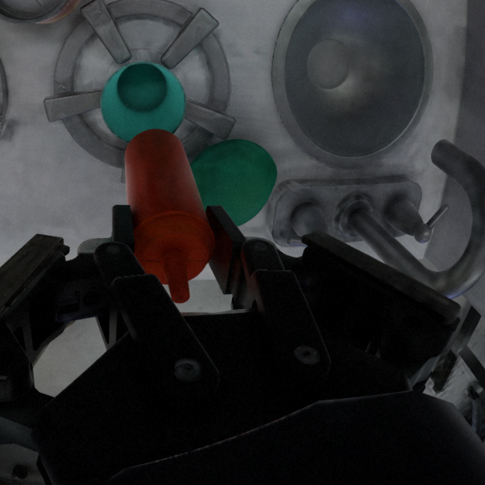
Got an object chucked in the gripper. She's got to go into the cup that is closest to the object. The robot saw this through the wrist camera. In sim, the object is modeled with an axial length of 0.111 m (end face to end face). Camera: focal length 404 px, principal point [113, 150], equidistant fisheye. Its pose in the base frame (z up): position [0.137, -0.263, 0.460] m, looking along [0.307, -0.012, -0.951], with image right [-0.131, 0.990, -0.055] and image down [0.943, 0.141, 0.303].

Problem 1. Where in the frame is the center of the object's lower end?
[154, 156]

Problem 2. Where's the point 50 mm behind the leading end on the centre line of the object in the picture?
[163, 202]

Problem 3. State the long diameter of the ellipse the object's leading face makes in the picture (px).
60 px

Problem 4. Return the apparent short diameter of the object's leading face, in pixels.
54 px

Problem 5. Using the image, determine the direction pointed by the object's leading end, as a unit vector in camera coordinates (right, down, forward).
[0.01, -0.42, 0.91]

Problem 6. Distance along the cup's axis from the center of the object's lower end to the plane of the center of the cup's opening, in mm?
Unclear when looking along the axis: probably 0 to 14 mm. A side view would settle it.

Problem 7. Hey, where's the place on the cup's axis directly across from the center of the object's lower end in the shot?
[143, 105]

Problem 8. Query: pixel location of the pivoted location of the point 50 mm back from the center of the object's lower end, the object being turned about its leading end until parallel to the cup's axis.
[159, 190]

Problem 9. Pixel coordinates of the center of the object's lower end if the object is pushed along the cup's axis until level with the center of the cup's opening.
[154, 154]

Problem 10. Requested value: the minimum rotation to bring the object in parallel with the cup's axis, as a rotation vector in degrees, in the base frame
[4, -7, 0]

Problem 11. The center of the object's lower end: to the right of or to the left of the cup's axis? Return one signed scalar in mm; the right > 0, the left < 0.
7

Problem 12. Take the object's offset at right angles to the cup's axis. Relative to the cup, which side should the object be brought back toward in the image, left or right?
Left

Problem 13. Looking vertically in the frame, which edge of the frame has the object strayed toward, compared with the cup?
The bottom edge

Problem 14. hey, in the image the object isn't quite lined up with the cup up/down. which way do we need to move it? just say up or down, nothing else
up

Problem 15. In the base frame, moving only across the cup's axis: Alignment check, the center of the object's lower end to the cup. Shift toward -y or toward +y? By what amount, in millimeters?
-y, 11 mm

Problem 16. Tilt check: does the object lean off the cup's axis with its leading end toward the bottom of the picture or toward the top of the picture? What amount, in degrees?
up, 7°

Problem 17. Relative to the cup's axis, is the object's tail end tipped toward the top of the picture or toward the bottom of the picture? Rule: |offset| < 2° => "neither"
down

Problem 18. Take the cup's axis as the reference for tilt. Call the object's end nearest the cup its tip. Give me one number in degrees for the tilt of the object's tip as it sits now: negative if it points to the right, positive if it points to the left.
+3°

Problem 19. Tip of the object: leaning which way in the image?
Left

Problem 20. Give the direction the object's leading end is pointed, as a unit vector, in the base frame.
[-0.12, -0.06, -0.99]

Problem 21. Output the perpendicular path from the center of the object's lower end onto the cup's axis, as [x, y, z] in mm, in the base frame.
[-28.4, -10.9, 0.0]
